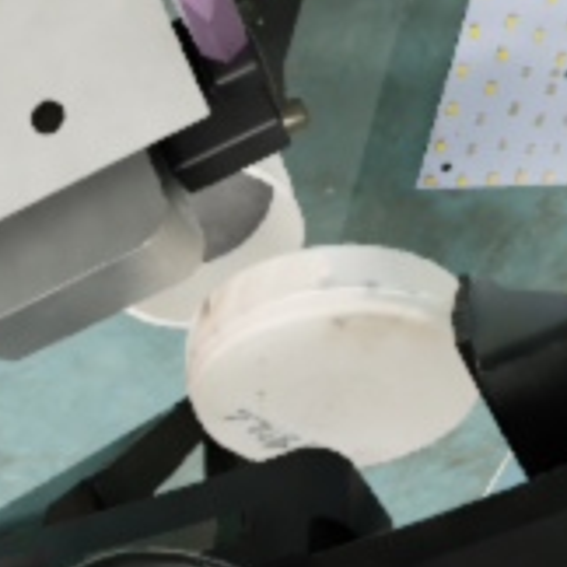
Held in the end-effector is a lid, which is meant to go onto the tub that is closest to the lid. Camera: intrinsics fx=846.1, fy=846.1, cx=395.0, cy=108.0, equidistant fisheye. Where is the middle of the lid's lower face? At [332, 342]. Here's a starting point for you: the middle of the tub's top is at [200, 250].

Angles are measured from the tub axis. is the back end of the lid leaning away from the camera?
yes

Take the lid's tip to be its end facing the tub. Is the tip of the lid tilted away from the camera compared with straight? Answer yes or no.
no

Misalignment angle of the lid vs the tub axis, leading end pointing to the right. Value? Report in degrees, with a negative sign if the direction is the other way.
13

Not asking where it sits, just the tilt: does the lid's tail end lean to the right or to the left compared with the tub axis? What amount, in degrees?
left, 13°
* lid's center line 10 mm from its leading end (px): [337, 379]
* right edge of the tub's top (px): [301, 215]
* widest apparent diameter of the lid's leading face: 289 px
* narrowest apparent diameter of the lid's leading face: 175 px
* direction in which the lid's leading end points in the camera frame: [-0.15, -0.60, 0.79]
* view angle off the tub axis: 41°
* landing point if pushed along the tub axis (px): [284, 229]
